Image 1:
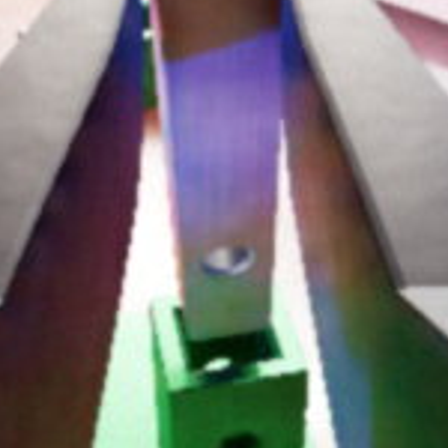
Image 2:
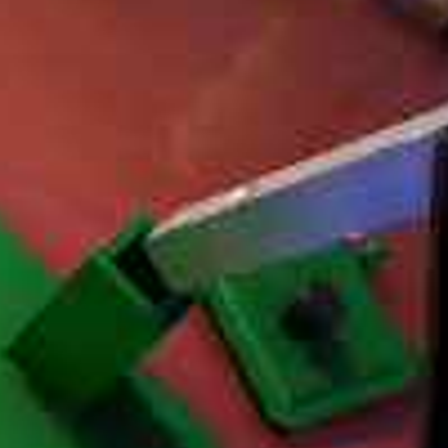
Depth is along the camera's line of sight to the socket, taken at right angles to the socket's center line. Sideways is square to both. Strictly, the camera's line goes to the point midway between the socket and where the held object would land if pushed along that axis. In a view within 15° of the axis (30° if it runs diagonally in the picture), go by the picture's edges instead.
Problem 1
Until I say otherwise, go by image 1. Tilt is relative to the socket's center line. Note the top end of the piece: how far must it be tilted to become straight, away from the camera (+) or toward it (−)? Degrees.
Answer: 19°
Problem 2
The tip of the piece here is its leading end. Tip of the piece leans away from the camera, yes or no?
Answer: Yes
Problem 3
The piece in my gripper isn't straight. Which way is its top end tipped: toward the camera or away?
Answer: Toward the camera.
